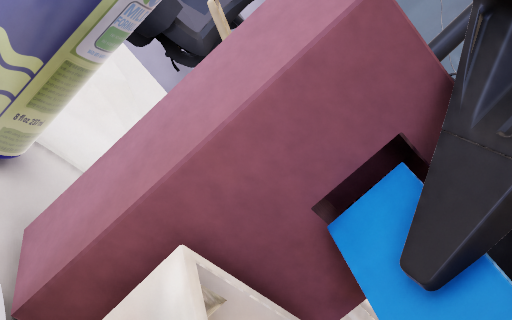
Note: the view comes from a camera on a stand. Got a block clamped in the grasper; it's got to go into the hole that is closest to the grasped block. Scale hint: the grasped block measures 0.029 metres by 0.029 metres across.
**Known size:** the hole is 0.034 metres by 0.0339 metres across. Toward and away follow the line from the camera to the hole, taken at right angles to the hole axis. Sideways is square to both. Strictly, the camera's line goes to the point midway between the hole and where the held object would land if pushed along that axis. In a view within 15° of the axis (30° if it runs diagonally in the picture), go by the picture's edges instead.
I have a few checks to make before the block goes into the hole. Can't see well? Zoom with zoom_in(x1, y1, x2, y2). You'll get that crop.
zoom_in(222, 30, 512, 320)
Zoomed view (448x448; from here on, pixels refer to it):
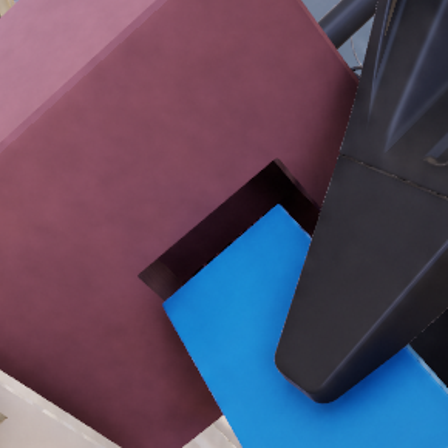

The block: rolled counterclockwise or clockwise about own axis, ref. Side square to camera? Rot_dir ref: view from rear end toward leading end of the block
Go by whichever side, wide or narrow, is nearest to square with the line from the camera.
counterclockwise

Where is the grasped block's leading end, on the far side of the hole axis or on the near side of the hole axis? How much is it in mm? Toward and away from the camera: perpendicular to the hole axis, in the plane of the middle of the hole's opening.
far side, 4.1 mm

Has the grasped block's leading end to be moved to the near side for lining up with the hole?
yes

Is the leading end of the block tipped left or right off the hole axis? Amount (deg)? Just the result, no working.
0 degrees

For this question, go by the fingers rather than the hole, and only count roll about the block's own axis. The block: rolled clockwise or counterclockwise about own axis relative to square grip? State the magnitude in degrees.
counterclockwise, 6 degrees

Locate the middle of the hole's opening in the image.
[253, 266]

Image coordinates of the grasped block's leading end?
[259, 293]

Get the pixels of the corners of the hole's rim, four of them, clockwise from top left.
[136, 275], [277, 156], [363, 257], [232, 362]

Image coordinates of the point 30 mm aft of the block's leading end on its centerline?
[335, 397]

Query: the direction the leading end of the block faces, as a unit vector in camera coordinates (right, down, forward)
[-0.23, -0.50, 0.84]

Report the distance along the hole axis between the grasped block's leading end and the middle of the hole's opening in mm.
2.7 mm

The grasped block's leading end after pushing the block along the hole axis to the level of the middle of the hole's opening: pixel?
[254, 285]

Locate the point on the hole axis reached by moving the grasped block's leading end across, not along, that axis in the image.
[259, 274]

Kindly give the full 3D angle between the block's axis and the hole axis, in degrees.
0 degrees
